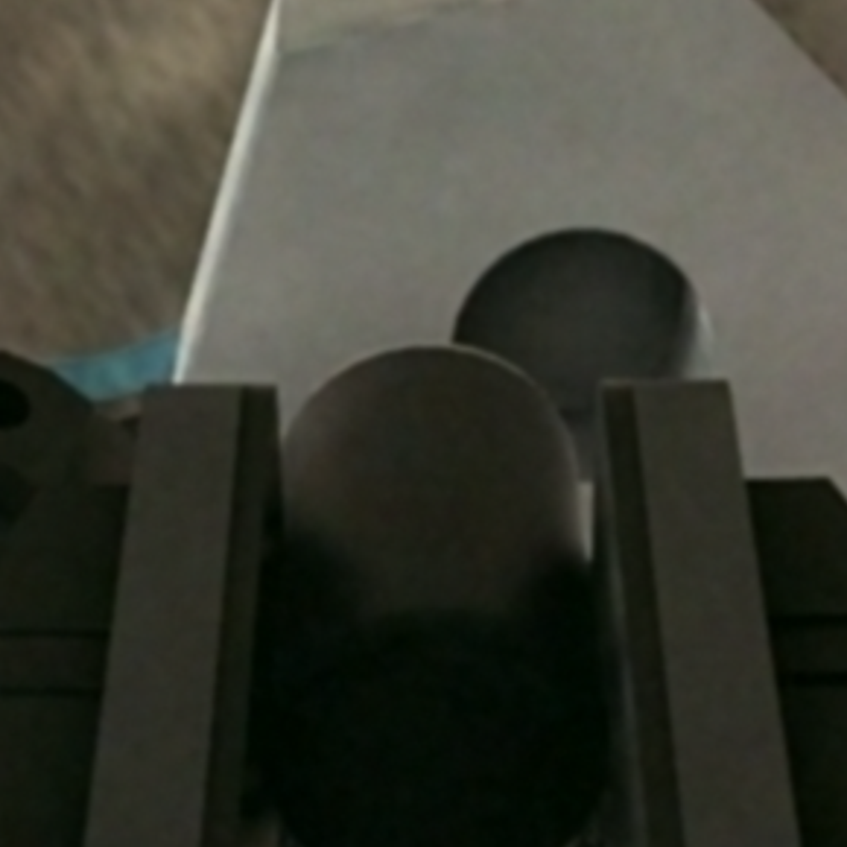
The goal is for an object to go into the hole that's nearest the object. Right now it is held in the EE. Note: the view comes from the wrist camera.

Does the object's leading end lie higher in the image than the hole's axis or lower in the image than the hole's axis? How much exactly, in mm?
Higher, 3.0 mm
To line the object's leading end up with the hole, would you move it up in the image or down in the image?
Down
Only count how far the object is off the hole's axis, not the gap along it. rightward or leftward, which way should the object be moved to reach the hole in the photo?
rightward
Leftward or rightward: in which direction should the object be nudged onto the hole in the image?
Rightward
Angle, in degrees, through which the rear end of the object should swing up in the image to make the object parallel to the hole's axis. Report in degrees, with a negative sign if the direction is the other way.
13
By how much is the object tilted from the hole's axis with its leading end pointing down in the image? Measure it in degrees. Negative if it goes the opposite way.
-13
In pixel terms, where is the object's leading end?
[426, 465]
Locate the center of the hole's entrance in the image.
[581, 356]
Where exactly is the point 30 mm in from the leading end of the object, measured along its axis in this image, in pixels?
[438, 757]
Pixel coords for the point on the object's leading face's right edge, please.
[574, 463]
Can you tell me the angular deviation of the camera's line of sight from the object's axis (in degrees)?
29 degrees
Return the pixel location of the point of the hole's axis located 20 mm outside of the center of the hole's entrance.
[604, 437]
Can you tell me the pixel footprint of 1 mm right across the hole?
14.3
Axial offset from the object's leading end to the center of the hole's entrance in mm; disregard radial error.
35.5 mm
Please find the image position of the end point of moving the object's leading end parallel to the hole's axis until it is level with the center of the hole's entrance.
[412, 317]
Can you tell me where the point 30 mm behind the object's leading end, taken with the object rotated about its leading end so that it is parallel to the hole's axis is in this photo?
[443, 639]
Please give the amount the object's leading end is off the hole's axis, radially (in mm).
12.1 mm
